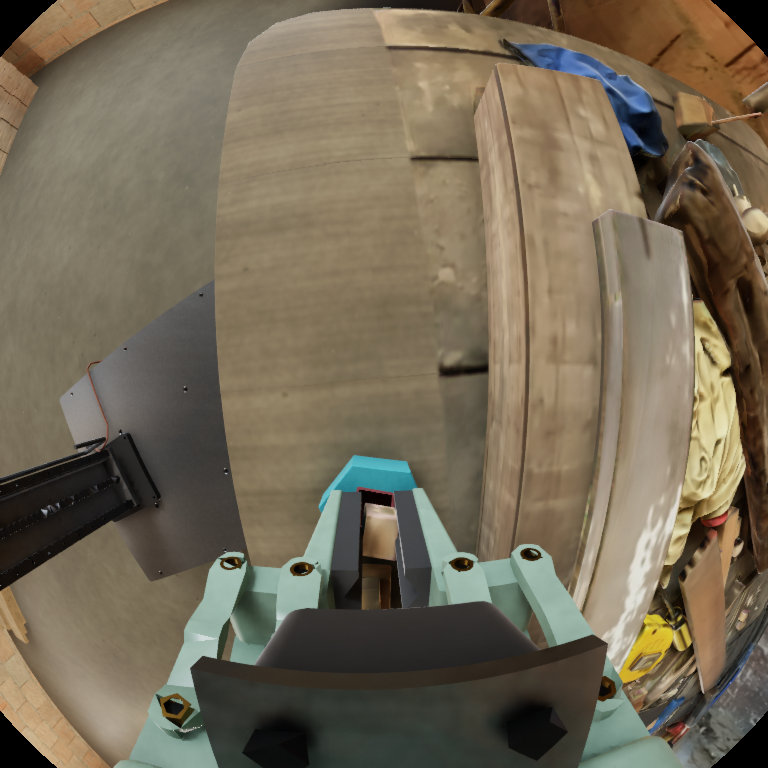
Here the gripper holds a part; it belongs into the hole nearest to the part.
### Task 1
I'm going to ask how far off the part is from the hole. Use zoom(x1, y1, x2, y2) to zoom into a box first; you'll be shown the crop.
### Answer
zoom(310, 460, 440, 590)
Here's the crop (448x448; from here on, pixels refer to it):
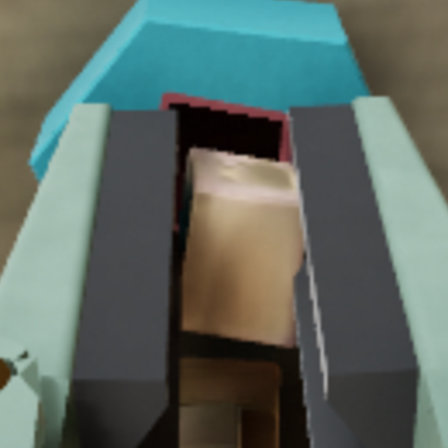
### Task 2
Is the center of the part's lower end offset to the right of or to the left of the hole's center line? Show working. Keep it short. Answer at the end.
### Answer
Leading end at [238, 226], hole at [224, 189]
Gap along the axis ≈ 2.5 mm
Pushed straight in, it lands at [238, 217]
Its miss has a component of 12.8 px to the right
Scale that way ≈ 7.95 px/mm
Offset = 12.8 / 7.95 = 1.6 mm
Answer: right
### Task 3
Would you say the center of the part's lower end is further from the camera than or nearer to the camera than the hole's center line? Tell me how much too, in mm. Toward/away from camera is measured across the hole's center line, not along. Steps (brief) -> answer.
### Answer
Leading end at [238, 226], hole at [224, 189]
Gap along the axis ≈ 2.5 mm
Pushed straight in, it lands at [238, 217]
Its miss has a component of 28.5 px further from the camera
Scale that way ≈ 7.02 px/mm
Offset = 28.5 / 7.02 = 4.1 mm
Answer: further, 4.1 mm
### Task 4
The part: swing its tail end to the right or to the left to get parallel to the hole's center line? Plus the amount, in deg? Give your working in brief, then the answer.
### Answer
Leading end at [238, 226]
10 mm back along its center line: [241, 262]
If it were straight, that would be at [240, 262]
The difference has a component of 0.1 px to the right
At about 8.58 px/mm, that's 0.1 / 8.58 = 0.0 mm
Its tail end leans asin(0.0 / 10) = 0° that way
Answer: 0 deg
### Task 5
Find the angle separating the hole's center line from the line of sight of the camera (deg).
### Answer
24 deg
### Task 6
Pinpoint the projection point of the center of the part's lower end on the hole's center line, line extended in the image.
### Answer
[224, 197]
